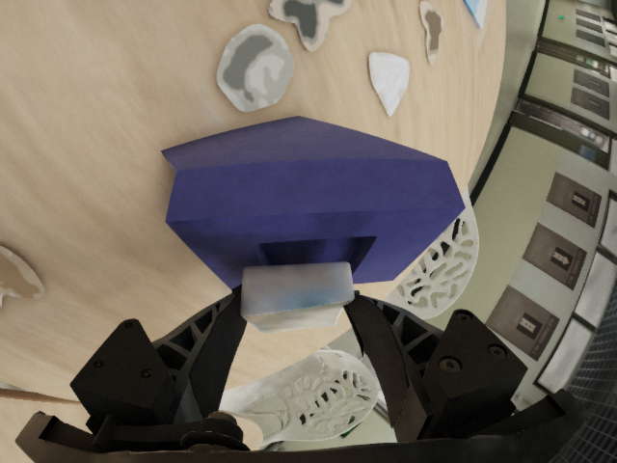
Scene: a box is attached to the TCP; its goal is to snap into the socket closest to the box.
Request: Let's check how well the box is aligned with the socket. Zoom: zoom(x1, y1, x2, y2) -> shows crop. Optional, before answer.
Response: zoom(190, 160, 460, 430)
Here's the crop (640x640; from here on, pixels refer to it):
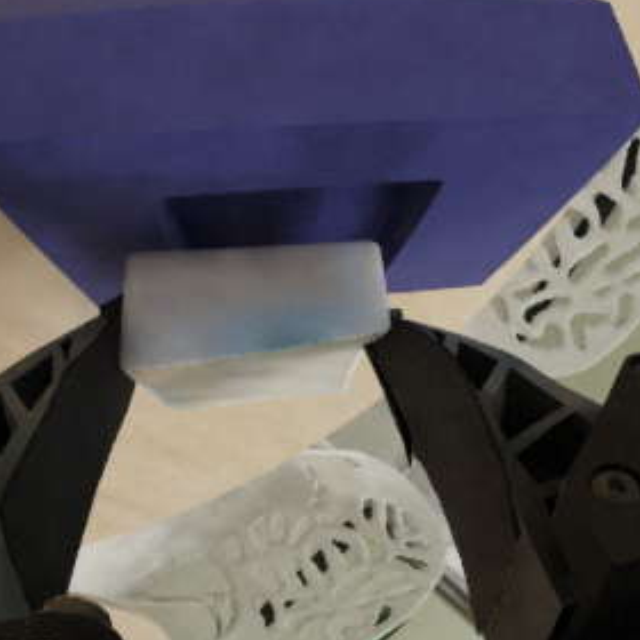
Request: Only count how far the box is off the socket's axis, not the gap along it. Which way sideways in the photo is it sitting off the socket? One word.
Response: left
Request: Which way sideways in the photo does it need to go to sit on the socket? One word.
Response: right
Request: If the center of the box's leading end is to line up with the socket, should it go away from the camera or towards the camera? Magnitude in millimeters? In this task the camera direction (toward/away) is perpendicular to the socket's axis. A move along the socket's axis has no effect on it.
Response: 13 mm towards
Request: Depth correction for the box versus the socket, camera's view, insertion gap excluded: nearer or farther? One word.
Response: nearer
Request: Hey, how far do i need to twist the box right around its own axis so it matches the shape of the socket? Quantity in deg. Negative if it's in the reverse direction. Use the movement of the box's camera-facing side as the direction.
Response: 0
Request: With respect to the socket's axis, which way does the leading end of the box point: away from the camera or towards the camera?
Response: Away
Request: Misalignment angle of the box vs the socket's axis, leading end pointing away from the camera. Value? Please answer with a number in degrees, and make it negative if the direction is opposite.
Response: 6
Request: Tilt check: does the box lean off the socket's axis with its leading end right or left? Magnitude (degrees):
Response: 1 deg right
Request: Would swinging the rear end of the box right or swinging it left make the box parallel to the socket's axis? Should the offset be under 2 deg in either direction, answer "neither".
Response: neither
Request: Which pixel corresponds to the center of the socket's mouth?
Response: (292, 248)
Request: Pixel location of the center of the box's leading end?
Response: (255, 297)
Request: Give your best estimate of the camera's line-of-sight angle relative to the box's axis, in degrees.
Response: 70
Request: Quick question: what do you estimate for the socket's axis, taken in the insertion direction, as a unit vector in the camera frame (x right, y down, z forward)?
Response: [-0.06, -0.90, 0.44]
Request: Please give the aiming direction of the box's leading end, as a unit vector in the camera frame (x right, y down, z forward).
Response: [-0.05, -0.85, 0.52]
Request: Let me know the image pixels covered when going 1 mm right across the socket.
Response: 4.5
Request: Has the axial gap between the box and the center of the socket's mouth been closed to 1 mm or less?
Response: No
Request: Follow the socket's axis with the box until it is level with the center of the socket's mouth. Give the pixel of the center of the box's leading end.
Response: (253, 268)
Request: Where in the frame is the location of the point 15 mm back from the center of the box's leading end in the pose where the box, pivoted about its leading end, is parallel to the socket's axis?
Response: (258, 359)
